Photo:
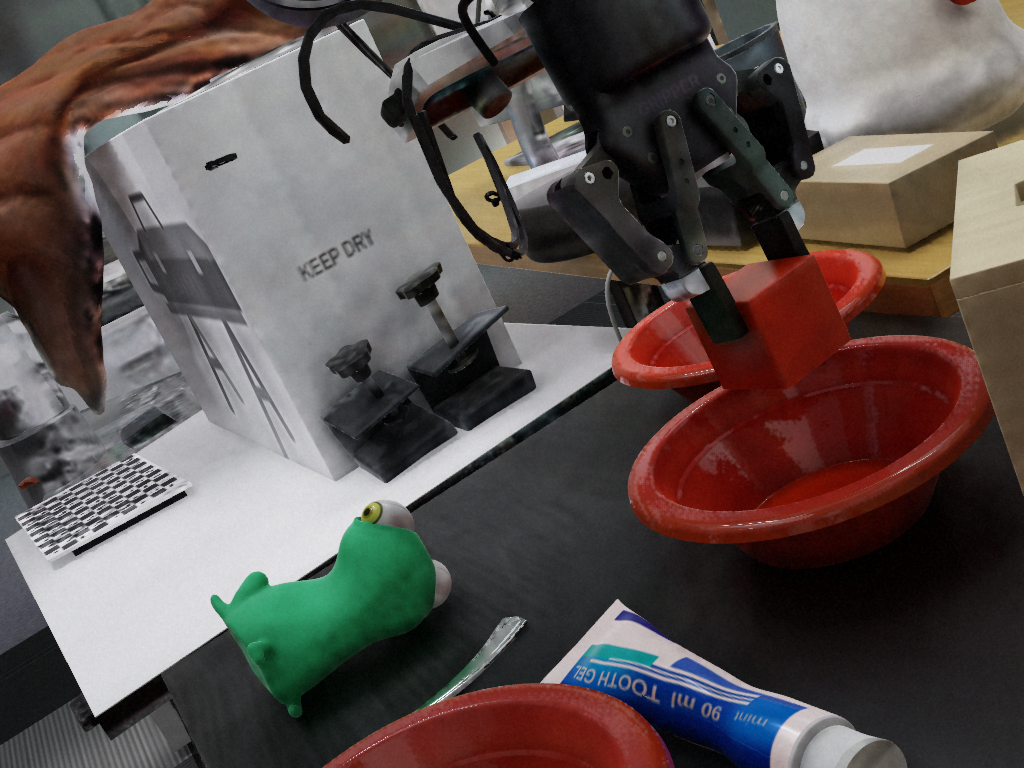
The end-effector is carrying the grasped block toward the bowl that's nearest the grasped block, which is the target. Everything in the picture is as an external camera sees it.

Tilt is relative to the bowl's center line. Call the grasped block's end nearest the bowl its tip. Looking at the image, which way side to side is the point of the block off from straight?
Right
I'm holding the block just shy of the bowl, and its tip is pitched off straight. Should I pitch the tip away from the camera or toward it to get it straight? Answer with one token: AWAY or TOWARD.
AWAY
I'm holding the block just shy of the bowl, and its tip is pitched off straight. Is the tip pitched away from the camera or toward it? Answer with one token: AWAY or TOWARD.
TOWARD
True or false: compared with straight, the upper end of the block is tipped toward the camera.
False
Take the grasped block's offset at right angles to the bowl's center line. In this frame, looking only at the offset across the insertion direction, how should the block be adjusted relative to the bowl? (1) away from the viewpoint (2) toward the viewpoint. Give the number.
2
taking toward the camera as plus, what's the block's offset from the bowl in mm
-18.8 mm
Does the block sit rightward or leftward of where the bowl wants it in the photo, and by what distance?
Rightward, 3.8 mm
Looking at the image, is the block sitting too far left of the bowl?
No
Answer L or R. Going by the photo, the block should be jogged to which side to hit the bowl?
L
